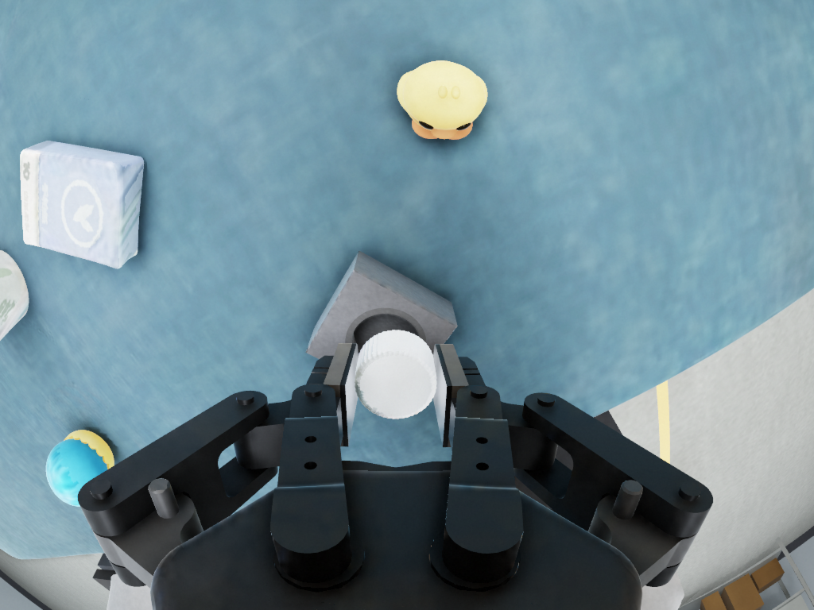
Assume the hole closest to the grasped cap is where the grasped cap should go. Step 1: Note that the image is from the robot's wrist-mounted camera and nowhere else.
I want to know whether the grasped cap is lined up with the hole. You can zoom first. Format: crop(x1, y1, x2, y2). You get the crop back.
crop(300, 270, 470, 440)
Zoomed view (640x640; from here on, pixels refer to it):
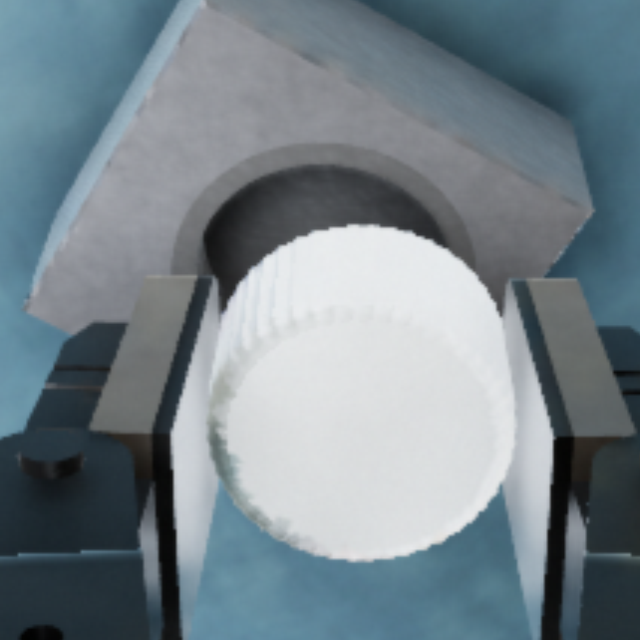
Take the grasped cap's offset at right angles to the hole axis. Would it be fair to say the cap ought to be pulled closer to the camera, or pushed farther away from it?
pushed
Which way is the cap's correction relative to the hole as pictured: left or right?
Left
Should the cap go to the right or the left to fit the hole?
It should go to the left.
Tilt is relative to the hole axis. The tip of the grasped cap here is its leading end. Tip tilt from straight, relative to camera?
7° away from the camera.
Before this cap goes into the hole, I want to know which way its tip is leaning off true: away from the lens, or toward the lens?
Away from the lens
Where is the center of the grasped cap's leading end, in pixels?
(361, 356)
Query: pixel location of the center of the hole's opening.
(323, 279)
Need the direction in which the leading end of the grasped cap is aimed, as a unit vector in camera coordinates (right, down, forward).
[-0.02, -0.33, 0.94]
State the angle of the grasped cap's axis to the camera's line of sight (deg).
28°
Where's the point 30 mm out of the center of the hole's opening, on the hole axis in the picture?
(314, 432)
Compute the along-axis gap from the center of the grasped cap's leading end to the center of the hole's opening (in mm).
26 mm
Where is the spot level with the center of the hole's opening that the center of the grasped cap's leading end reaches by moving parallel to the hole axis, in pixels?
(363, 233)
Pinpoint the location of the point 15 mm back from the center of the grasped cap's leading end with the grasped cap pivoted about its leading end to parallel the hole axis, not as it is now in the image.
(359, 446)
